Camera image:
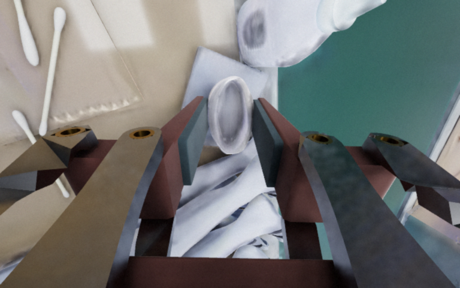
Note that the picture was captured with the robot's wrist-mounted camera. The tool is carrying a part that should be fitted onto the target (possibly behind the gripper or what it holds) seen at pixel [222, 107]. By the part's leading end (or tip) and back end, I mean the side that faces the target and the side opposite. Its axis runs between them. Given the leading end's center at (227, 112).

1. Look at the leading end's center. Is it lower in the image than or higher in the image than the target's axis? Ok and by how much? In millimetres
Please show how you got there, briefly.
Leading end at (227, 112), target at (222, 107)
Gap along the axis ≈ 20.9 mm
Pushed straight on, it lands at (218, 106)
Its miss has a component of 2.0 px toward the top of the picture
Scale that way ≈ 1.24 px/mm
Offset = 2.0 / 1.24 = 1.6 mm
Answer: 1.6 mm higher
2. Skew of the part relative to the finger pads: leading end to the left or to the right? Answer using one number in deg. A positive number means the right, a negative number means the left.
-10
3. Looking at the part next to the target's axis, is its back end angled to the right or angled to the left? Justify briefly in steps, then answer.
Leading end at (227, 112)
10 mm back along its center line: (230, 116)
If it were straight, that would be at (233, 115)
The difference has a component of 3.0 px to the left
At about 1.44 px/mm, that's 3.0 / 1.44 = 2.1 mm
Its back end leans asin(2.1 / 10) = 12° that way, so its leading end points to the right
Answer: Left
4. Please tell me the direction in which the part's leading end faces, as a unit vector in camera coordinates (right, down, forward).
[-0.18, -0.43, 0.88]
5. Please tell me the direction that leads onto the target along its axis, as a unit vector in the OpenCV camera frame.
[-0.37, -0.39, 0.84]
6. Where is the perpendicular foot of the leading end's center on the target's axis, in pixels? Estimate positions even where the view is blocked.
(232, 113)
